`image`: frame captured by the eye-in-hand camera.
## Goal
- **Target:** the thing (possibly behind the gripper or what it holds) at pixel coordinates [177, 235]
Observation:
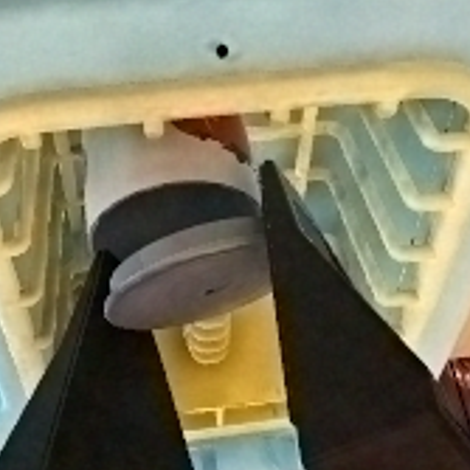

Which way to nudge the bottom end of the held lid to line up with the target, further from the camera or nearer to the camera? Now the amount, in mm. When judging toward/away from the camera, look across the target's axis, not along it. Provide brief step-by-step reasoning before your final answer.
Leading end at (199, 259), target at (177, 235)
Gap along the axis ≈ 14.5 mm
Pushed straight in, it lands at (191, 207)
Its miss has a component of 25.4 px nearer to the camera
Scale that way ≈ 2.4 px/mm
Offset = 25.4 / 2.4 = 10.6 mm
So: 10.6 mm further
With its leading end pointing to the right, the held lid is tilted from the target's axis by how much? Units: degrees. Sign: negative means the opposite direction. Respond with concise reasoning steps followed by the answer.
Leading end at (199, 259)
10 mm back along its center line: (212, 301)
If it were straight, that would be at (205, 299)
The difference has a component of 6.1 px to the right
At about 4.6 px/mm, that's 6.1 / 4.6 = 1.3 mm
Its tail end leans asin(1.3 / 10) = 7° that way, so its leading end points to the left
So: -7
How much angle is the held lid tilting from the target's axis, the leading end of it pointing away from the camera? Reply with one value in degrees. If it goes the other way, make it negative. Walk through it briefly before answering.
If it were straight, the held lid would be seen about 58° from end-on
It's seen about 71° from end-on
Its tail end leans 71 - 58 = 13° further from the camera, so its leading end points nearer to the camera
So: -13
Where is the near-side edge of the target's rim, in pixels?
(169, 183)
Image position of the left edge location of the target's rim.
(92, 248)
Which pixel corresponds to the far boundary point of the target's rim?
(185, 280)
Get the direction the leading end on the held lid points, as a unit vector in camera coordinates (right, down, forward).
[-0.28, -0.81, 0.52]
